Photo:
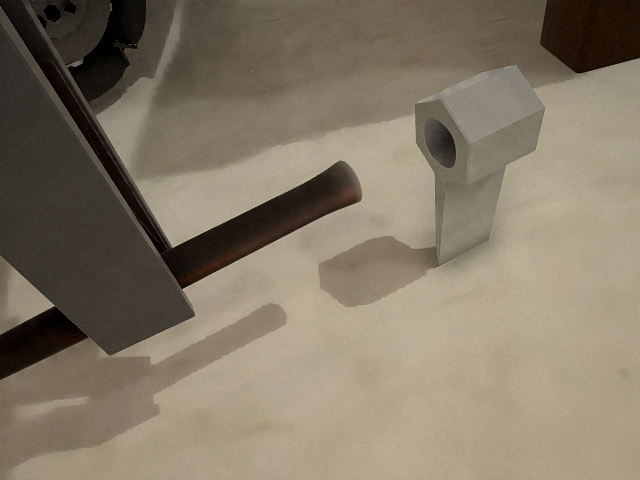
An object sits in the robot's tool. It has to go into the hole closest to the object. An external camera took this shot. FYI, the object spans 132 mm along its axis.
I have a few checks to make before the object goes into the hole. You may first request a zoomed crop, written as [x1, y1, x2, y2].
[170, 10, 520, 360]
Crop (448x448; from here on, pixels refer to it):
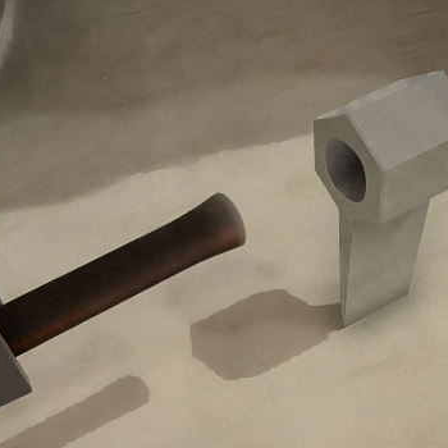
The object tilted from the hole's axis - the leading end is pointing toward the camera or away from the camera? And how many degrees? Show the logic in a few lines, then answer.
If it were straight, the object would be seen about 73° from end-on
It's seen about 73° from end-on
Its rear end leans 73 - 73 = 0°
=> 0°
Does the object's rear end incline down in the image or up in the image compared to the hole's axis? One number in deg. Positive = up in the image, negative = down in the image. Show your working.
Leading end at (235, 216)
30 mm back along its center line: (102, 283)
If it were straight, that would be at (100, 280)
The difference has a component of 3.6 px down in the image
At about 5.18 px/mm, that's 3.6 / 5.18 = 0.7 mm
Its rear end leans asin(0.7 / 30) = 1° that way, so its leading end points up in the image
=> -1
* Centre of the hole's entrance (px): (345, 170)
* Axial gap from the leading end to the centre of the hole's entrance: 25.2 mm
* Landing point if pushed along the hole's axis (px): (340, 166)
